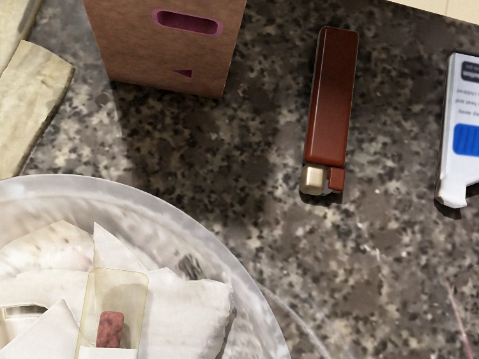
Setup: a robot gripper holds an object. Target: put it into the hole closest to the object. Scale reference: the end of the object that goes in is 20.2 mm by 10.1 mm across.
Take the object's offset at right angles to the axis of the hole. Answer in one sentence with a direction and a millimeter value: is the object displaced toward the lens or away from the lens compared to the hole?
It is displaced 13.3 mm away from the lens.
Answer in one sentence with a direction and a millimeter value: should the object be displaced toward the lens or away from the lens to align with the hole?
It should be displaced 13.3 mm toward the lens.
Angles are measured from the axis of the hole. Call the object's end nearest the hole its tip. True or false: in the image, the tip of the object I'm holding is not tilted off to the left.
False
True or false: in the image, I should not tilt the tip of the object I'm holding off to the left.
True
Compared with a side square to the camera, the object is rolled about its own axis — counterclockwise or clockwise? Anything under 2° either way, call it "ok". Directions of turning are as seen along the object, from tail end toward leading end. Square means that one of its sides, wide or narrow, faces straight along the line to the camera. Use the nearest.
clockwise
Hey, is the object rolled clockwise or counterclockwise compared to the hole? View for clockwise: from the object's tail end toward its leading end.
clockwise
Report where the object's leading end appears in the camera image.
x=120, y=269
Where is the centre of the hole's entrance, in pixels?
x=187, y=22
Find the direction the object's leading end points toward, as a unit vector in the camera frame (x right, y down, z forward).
[0.12, -0.98, 0.18]
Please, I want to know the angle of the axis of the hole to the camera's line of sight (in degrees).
64
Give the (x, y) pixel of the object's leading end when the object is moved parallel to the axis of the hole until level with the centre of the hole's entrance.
x=165, y=34
